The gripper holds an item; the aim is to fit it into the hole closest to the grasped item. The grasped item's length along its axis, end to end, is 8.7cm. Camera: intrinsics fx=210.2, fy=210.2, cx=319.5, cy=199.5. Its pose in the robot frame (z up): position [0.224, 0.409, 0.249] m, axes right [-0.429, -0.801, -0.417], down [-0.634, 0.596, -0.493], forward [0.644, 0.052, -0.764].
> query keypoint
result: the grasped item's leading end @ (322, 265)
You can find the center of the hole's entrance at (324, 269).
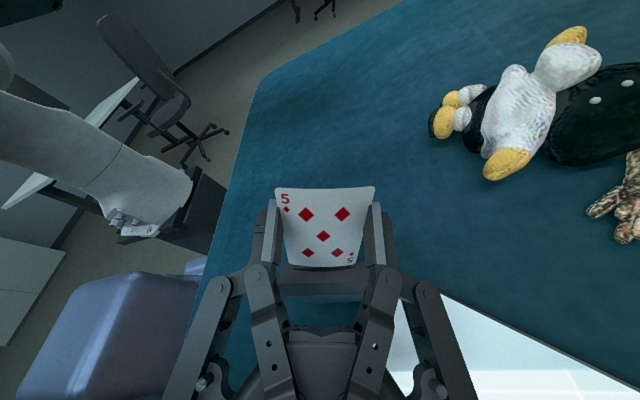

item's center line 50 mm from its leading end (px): (323, 228)
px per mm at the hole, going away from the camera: 1.1
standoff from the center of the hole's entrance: 1.24 cm
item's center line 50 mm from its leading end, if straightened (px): (318, 229)
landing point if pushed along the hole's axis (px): (322, 272)

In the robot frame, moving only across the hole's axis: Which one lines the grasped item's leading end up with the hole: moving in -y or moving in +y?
-y

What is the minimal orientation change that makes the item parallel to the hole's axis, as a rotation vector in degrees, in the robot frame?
[-4, 1, 0]

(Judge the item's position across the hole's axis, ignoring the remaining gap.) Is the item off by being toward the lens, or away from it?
Toward the lens, 2.0 mm.

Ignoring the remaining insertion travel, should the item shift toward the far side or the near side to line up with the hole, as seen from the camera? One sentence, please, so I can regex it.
It should shift toward the far side.

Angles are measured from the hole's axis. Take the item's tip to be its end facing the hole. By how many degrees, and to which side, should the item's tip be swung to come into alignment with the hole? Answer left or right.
4 degrees, right

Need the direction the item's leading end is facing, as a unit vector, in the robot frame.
[0.02, 0.47, -0.88]

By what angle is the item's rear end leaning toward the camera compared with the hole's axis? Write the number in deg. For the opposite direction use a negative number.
0
